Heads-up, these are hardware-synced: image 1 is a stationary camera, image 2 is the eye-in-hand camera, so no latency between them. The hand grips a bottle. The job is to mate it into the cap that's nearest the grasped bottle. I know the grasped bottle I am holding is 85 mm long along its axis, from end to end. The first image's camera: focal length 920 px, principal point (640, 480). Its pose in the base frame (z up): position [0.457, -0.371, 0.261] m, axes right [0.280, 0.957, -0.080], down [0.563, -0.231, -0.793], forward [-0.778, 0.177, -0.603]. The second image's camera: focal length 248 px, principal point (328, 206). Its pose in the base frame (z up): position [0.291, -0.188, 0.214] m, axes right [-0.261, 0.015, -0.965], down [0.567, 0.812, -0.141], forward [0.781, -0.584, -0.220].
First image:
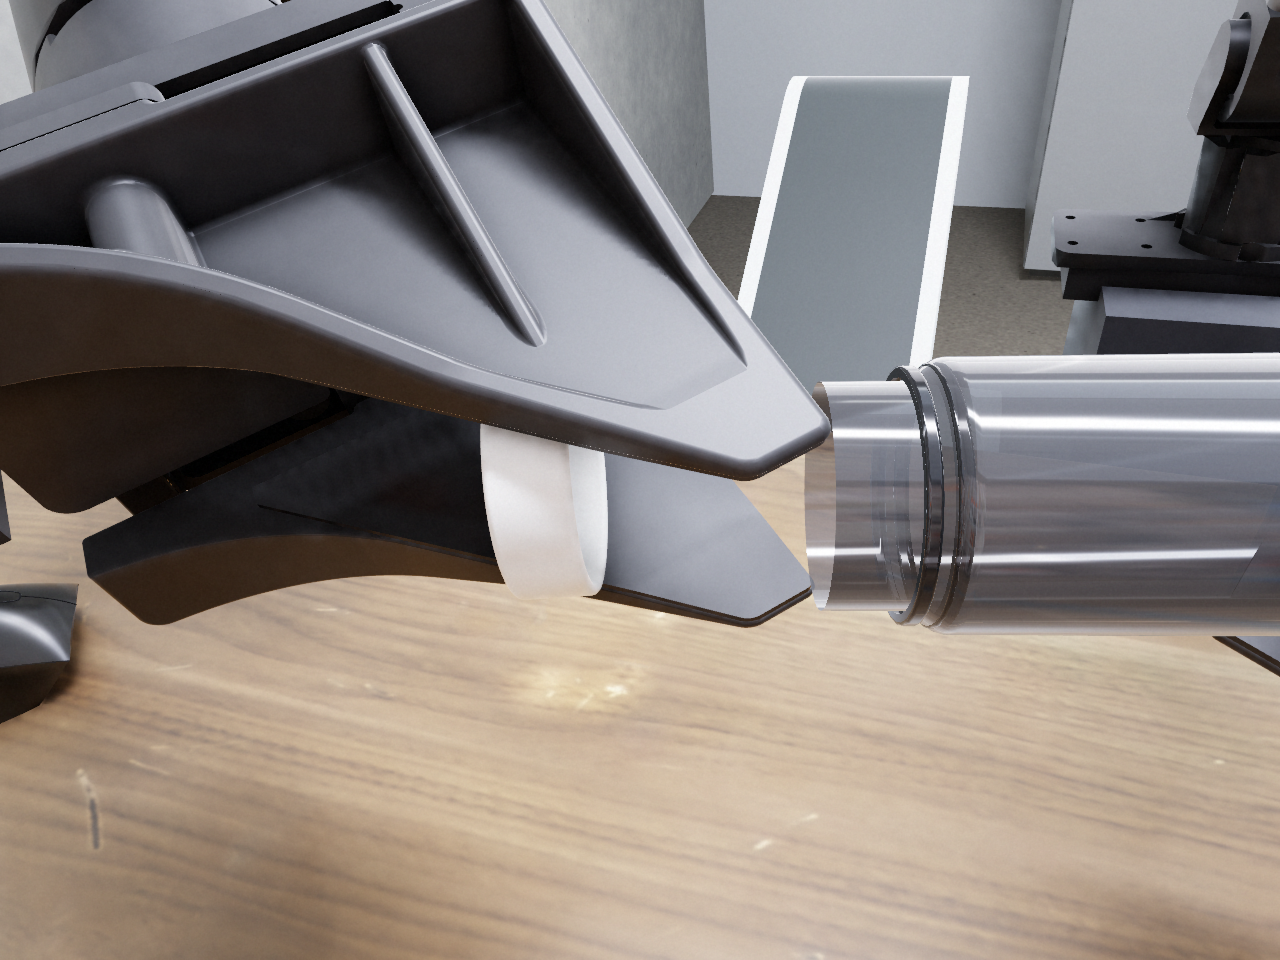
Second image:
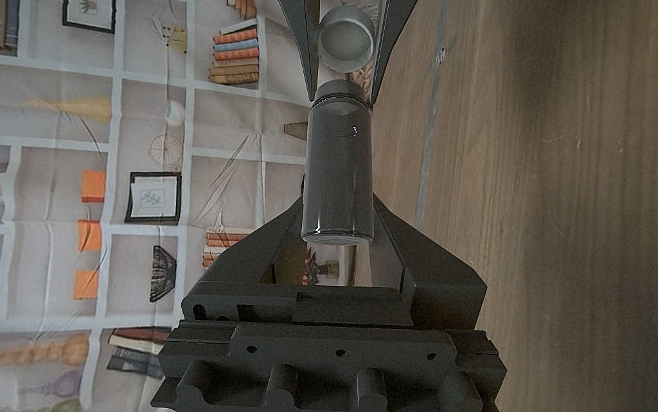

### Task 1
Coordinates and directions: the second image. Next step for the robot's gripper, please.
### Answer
Tilt the bottle's rear end 4 degrees to the left, pivoting on its leading end. Shift the bottle 7.8 mm toward the viewer. Then slide it straight in.
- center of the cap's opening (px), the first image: (589, 468)
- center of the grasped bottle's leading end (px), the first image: (818, 495)
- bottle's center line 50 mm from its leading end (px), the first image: (1207, 494)
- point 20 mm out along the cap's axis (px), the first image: (731, 457)
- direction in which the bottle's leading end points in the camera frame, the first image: [-1.00, 0.00, 0.06]
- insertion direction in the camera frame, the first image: [-0.99, 0.08, 0.09]
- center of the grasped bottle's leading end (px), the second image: (339, 98)
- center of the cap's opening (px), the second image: (344, 48)
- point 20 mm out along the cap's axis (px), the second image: (342, 74)
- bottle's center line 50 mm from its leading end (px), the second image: (338, 175)
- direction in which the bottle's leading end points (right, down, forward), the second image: [0.03, -0.96, 0.29]
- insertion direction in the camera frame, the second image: [0.10, -0.94, 0.33]
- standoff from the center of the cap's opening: 31.0 mm
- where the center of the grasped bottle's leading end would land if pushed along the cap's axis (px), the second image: (344, 60)
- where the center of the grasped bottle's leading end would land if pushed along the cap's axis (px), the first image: (587, 513)
